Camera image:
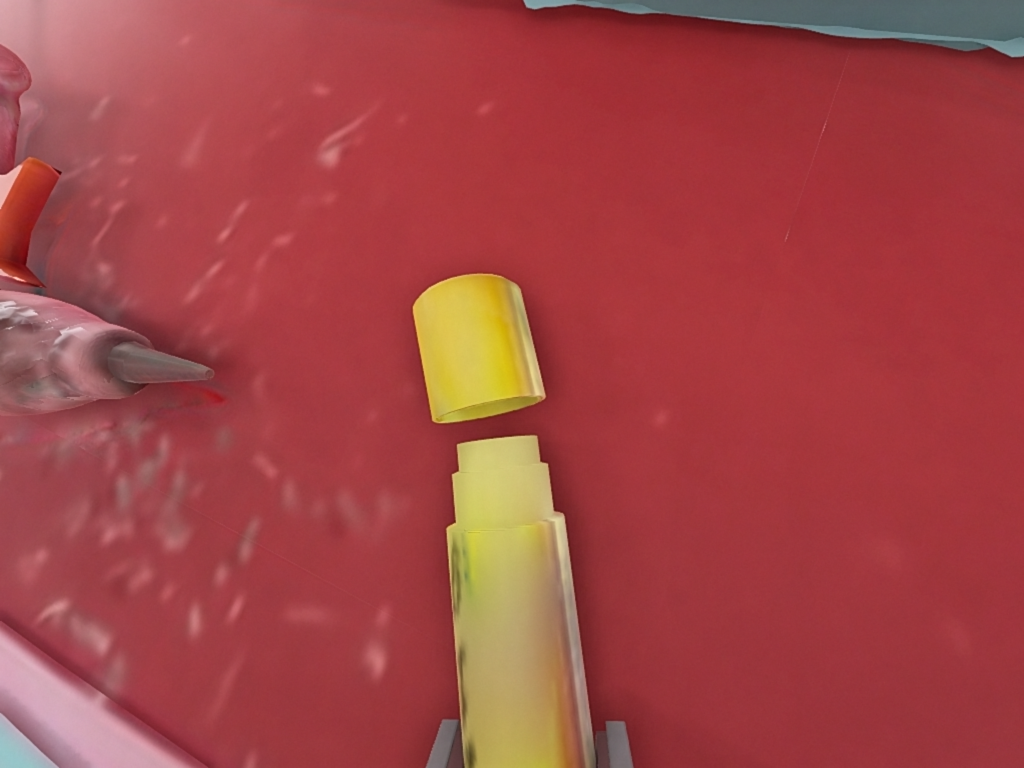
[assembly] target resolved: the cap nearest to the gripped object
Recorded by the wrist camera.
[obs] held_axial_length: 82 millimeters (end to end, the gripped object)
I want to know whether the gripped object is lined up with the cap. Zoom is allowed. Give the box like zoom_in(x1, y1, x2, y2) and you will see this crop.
zoom_in(240, 240, 720, 720)
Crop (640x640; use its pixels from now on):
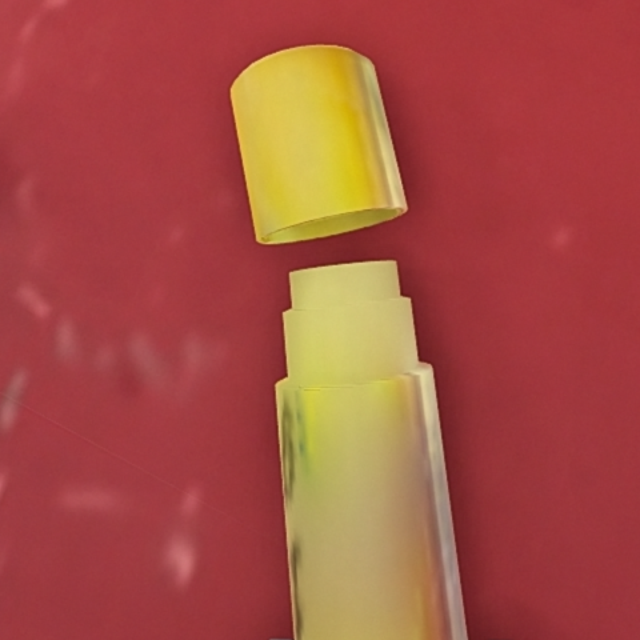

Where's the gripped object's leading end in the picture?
[343, 267]

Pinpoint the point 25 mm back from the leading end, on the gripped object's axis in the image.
[360, 432]

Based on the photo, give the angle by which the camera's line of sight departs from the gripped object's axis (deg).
87

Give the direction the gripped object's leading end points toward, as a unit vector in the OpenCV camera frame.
[-0.11, -0.98, 0.19]

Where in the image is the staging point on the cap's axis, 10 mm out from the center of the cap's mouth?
[346, 288]

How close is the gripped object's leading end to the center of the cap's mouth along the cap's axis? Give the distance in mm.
6.6 mm

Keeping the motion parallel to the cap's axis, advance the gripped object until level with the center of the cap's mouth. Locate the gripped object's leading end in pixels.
[334, 227]

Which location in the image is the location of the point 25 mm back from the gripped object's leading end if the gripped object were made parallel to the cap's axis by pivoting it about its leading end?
[377, 429]

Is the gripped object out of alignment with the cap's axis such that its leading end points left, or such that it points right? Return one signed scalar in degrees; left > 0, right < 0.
-6

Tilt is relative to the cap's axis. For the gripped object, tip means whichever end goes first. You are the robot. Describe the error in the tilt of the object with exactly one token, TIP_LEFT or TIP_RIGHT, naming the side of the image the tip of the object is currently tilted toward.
TIP_RIGHT
